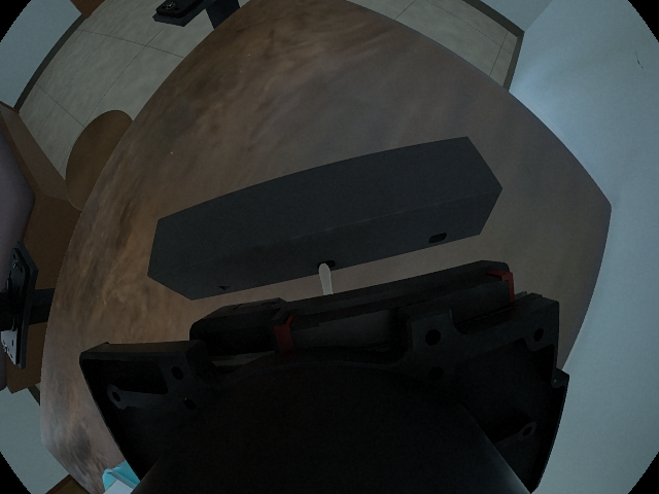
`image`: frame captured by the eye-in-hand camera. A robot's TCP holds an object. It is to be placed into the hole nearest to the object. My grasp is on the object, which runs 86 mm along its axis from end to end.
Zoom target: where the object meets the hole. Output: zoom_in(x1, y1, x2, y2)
zoom_in(280, 210, 390, 320)
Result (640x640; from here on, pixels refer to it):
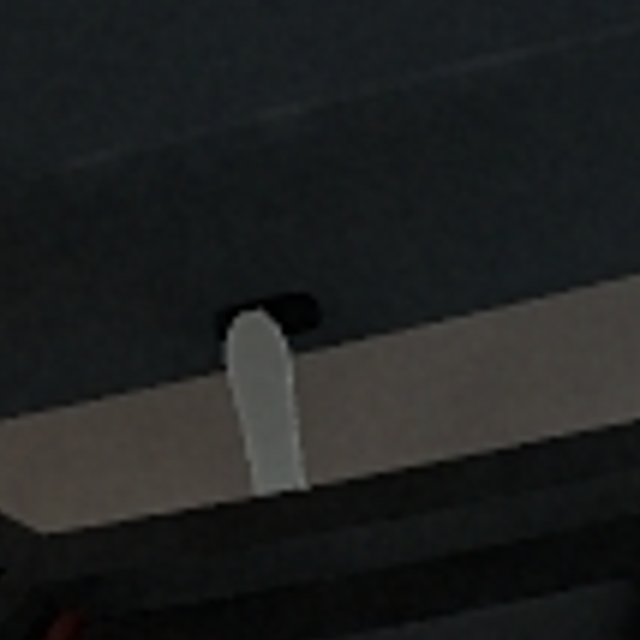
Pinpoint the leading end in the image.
[250, 317]
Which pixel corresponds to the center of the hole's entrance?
[267, 320]
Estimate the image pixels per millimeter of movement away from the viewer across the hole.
4.3
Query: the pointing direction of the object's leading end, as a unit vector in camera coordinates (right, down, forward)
[-0.16, -0.81, 0.56]
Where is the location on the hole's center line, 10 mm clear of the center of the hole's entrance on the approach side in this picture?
[282, 410]
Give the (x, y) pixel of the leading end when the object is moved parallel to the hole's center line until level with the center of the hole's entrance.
[250, 316]
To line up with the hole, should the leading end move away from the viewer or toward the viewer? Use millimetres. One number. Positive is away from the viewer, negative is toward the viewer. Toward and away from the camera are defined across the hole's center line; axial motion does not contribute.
+1.6
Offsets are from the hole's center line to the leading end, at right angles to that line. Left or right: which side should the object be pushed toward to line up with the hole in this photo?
right
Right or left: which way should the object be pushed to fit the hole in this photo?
It should be pushed to the right.
